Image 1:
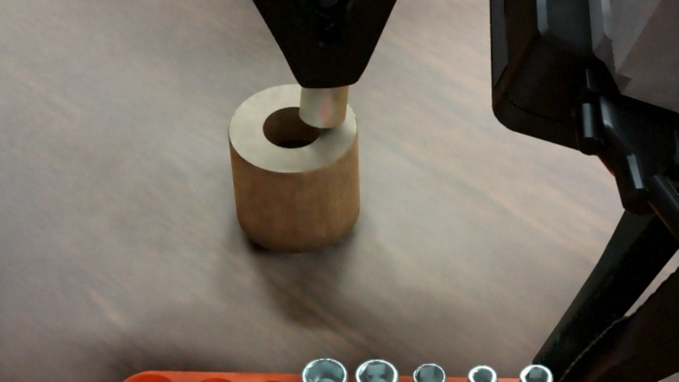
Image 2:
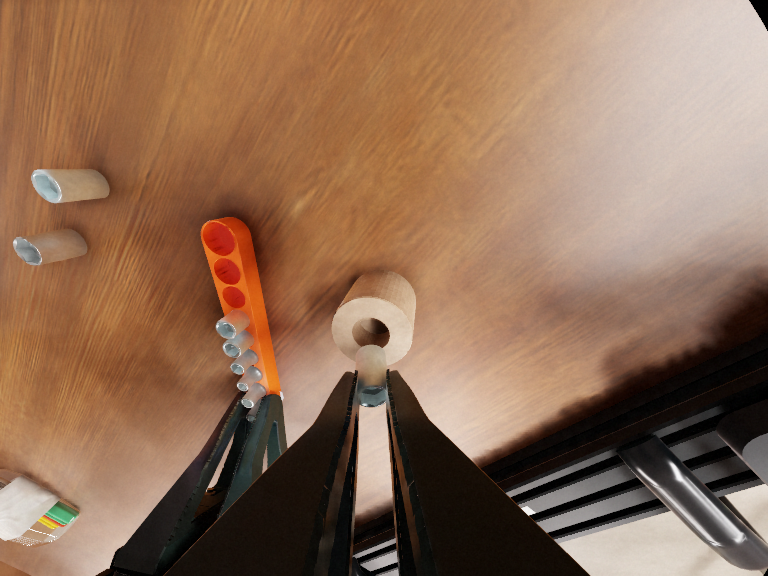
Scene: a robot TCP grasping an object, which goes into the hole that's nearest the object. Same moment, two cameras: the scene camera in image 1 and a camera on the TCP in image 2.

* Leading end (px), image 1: [322, 117]
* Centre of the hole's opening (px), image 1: [292, 127]
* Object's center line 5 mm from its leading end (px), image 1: [323, 100]
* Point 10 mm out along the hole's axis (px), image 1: [290, 99]
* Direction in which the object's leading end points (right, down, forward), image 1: [-0.10, 0.83, 0.55]
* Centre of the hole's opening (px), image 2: [370, 334]
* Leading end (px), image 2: [370, 354]
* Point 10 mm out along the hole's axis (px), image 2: [365, 349]
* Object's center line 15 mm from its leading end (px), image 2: [372, 384]
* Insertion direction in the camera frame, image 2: [0.15, -0.41, 0.90]
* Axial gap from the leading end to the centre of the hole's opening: 3.3 mm
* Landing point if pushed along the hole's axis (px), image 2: [372, 350]
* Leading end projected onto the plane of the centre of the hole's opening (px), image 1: [322, 126]
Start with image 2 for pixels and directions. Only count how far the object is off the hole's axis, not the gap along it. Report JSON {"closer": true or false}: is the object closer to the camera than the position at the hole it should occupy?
{"closer": false}
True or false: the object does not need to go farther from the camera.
True
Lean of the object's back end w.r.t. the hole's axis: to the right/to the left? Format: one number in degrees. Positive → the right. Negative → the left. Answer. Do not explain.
14
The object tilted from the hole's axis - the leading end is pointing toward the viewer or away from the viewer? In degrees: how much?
Toward, 3°
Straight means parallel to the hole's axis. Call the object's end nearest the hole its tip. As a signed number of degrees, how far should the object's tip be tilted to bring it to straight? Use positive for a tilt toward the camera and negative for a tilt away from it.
-3°
